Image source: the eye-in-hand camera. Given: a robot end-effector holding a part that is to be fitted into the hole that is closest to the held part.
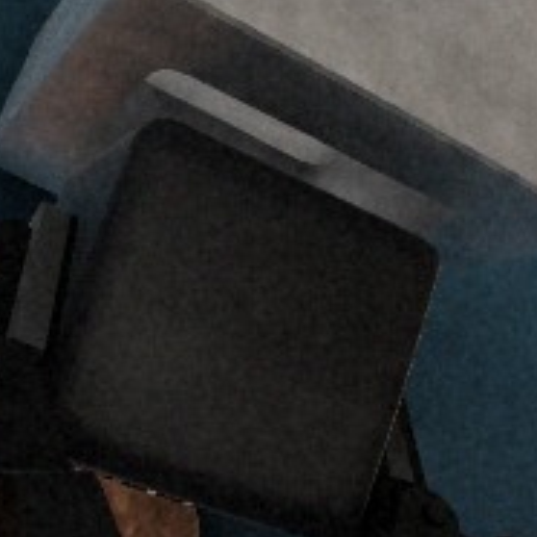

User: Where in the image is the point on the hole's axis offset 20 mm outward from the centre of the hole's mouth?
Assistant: [204, 279]
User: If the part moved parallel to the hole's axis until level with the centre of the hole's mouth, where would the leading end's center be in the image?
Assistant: [240, 185]
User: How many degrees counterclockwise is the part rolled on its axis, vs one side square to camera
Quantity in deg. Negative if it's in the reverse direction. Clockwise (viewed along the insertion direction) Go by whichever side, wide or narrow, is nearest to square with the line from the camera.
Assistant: -20
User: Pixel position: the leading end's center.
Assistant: [235, 198]
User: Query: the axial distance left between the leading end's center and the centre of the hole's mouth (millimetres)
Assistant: 3.0 mm
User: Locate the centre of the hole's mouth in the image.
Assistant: [238, 183]
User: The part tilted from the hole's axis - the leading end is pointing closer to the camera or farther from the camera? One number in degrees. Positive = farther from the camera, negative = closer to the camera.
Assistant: -3
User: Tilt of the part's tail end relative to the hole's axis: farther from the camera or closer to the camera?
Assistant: farther
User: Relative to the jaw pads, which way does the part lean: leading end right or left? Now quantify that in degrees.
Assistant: left, 1°
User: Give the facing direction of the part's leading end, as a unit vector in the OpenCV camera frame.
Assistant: [0.32, -0.88, 0.36]
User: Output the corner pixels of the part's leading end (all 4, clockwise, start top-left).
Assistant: [66, 167], [162, 105], [444, 233], [282, 259]
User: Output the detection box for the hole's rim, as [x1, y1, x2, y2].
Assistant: [56, 61, 467, 262]
